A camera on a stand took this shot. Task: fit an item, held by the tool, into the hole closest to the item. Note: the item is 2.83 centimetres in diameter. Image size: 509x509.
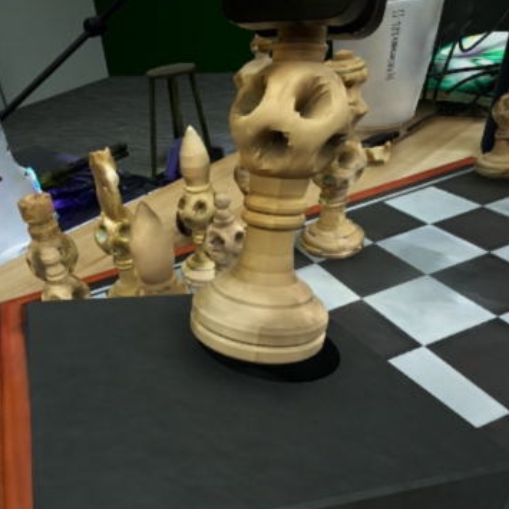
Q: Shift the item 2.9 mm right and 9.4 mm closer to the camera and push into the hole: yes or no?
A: No. That move goes the wrong way. Tilt the item's rear end 2.1° right, pivoting on its leading end. Shift the item 2.9 mm right and 9.4 mm farther from the camera. Then slide it straight in.
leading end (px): (254, 331)
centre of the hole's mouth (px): (266, 340)
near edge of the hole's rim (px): (260, 379)
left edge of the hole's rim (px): (197, 326)
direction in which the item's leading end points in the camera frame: [-0.04, 0.93, 0.36]
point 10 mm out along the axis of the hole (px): (273, 303)
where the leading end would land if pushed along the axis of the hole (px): (249, 357)
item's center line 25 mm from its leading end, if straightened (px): (274, 220)
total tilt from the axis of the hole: 2.2°
